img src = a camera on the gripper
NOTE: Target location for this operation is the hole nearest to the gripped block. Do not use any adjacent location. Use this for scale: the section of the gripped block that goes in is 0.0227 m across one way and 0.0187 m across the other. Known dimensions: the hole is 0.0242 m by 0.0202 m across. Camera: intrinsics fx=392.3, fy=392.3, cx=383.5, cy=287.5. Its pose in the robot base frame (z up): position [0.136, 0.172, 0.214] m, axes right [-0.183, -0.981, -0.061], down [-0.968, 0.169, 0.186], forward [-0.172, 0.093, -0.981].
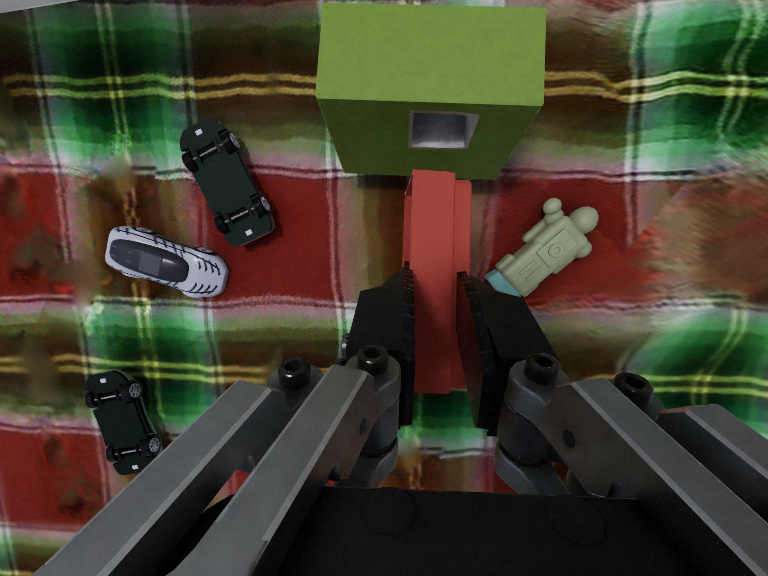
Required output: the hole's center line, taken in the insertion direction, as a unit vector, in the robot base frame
[0.93, -0.22, -0.28]

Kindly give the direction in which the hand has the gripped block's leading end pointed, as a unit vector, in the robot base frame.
[0.94, -0.20, -0.29]

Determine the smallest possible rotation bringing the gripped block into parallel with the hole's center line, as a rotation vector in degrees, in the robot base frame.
[0, 0, -1]

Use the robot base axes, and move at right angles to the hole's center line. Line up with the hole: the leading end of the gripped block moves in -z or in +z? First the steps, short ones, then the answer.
Move right ≈ 0.6 mm, along [-0.21, -0.98, 0.07]
Move away from the camera ≈ 5.6 mm, along [-0.29, 0.00, -0.96]
z: 0.6 × 0.07 + 5.6 × -0.96 = -5.3 mm
Answer: -z

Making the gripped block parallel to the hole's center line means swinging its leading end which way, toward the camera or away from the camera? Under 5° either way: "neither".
neither

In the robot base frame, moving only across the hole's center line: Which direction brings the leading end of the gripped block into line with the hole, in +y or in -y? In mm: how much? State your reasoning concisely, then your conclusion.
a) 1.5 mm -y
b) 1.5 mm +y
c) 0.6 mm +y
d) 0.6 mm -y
Move right ≈ 0.6 mm, along [-0.21, -0.98, 0.07]
Move away from the camera ≈ 5.6 mm, along [-0.29, 0.00, -0.96]
y: 0.6 × -0.98 + 5.6 × 0.0 = -0.6 mm
Answer: d

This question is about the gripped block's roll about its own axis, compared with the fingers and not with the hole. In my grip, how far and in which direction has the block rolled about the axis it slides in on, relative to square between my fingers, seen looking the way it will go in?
6° clockwise

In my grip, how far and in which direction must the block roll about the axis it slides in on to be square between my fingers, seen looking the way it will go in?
6° counterclockwise

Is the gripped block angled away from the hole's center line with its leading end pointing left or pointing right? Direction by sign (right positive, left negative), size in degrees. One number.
-1

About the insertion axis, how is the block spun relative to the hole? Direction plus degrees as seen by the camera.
CW 6°

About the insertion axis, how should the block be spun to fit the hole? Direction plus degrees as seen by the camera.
CCW 6°

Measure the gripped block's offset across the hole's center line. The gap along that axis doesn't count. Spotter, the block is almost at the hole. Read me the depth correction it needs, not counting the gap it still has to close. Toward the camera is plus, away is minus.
-5.6 mm

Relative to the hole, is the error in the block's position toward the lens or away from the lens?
Toward the lens

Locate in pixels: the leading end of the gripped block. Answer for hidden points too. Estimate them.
(436, 184)

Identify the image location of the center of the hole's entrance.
(440, 132)

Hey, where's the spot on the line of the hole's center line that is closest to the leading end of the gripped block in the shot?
(437, 190)

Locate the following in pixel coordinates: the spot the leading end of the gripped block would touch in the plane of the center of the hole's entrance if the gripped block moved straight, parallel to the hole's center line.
(439, 124)
